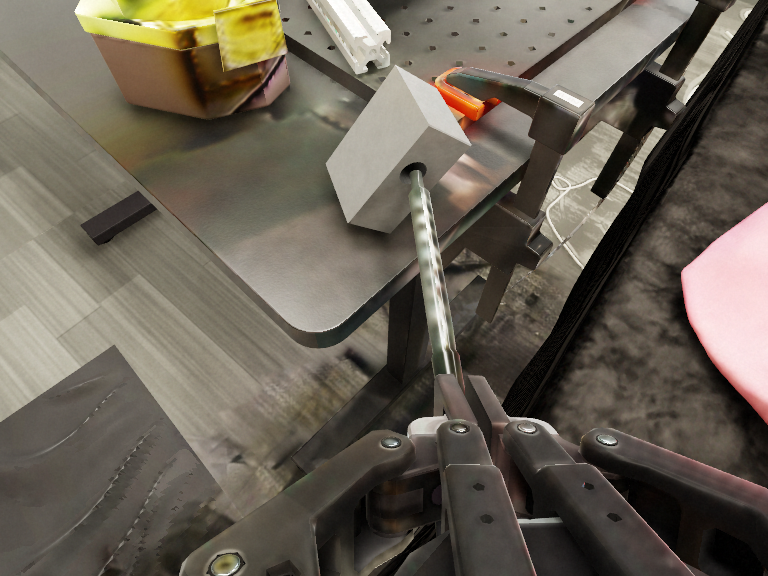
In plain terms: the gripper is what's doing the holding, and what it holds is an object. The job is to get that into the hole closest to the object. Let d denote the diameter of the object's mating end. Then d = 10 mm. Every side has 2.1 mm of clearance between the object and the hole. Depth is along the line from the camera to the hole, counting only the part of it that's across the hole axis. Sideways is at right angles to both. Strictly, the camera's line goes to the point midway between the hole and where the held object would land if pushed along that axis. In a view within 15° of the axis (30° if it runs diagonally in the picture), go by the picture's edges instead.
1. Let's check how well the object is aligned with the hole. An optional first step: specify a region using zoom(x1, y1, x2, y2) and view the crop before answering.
zoom(360, 130, 460, 230)
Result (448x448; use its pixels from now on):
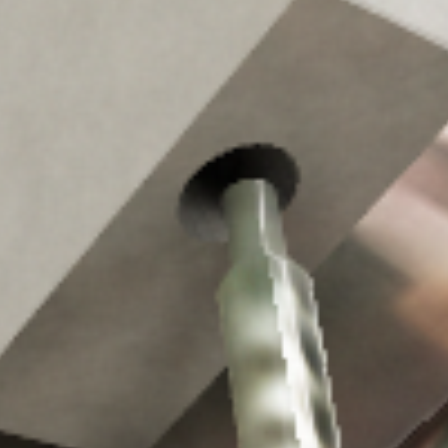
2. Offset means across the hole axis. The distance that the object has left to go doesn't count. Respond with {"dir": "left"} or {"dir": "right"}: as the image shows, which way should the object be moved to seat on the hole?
{"dir": "left"}
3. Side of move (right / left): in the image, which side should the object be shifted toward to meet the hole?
Left
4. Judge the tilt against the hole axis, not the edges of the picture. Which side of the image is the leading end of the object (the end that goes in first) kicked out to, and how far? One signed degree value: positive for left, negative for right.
-13°
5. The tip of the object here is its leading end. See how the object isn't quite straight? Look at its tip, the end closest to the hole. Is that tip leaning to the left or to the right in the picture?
Right
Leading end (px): (249, 198)
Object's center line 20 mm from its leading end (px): (272, 342)
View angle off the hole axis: 49 deg
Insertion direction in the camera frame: [-0.31, -0.81, 0.50]
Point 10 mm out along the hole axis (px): (270, 259)
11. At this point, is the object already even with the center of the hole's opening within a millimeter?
Yes
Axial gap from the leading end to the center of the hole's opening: 0.9 mm
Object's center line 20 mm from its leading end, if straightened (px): (315, 330)
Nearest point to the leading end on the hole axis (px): (240, 200)
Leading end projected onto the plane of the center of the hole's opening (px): (246, 192)
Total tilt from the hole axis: 13 deg
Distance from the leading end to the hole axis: 1.0 mm
